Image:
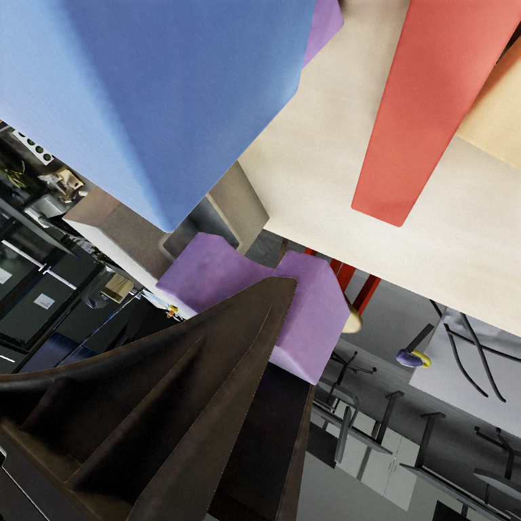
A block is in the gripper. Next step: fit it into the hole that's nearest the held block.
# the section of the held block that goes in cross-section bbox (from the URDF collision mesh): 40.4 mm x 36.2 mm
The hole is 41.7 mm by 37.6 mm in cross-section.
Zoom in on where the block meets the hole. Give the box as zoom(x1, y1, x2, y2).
zoom(10, 90, 330, 410)
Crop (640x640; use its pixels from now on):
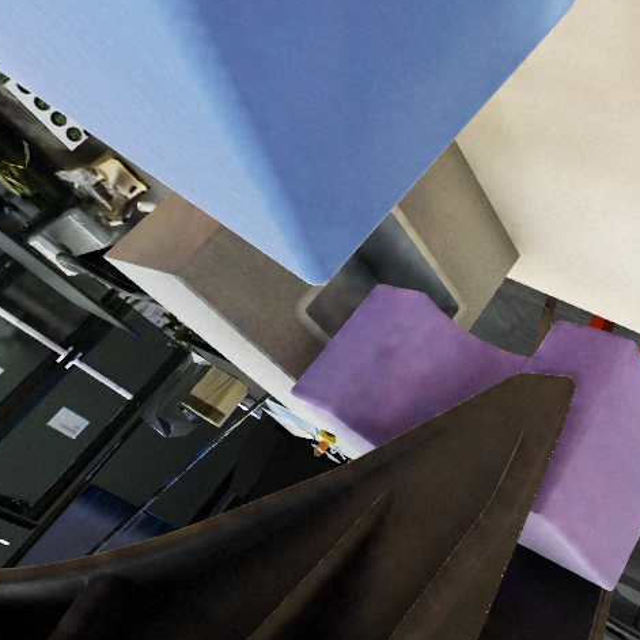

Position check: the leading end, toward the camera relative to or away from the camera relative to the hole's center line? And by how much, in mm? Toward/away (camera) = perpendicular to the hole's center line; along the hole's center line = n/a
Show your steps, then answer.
Leading end at (378, 379), hole at (391, 309)
Gap along the axis ≈ 8.3 mm
Pushed straight in, it lands at (359, 373)
Its miss has a component of 12.6 px toward the camera
Scale that way ≈ 2.79 px/mm
Offset = 12.6 / 2.79 = 4.5 mm
Final answer: toward, 4.5 mm

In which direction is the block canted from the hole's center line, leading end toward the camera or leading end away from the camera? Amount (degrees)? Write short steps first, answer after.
If it were straight, the block would be seen about 40° from end-on
It's seen about 41° from end-on
Its back end leans 41 - 40 = 1° away from the camera, so its leading end points toward the camera
Final answer: toward, 1 degree

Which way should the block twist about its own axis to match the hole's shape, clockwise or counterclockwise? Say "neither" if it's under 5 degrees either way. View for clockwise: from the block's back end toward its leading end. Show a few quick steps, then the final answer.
Across its leading end, its midline runs from (336, 434) to (416, 329)
Matched to the hole, that would run from (336, 434) to (415, 329)
So it's rolled about 0°
Final answer: neither

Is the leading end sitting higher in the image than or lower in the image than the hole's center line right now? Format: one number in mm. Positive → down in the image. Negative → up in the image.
19.9

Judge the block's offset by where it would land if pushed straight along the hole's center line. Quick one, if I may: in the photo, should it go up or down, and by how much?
Up, 19.9 mm

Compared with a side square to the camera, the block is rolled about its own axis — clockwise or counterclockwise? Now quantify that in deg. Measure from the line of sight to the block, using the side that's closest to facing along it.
clockwise, 20 degrees

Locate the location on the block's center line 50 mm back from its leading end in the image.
(521, 432)

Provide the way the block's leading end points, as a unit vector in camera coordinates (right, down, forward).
[-0.76, -0.19, 0.63]

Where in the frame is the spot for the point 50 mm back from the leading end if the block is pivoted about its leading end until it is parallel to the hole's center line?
(521, 429)

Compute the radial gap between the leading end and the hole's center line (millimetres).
20.4 mm

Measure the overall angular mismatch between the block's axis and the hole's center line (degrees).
1 degree
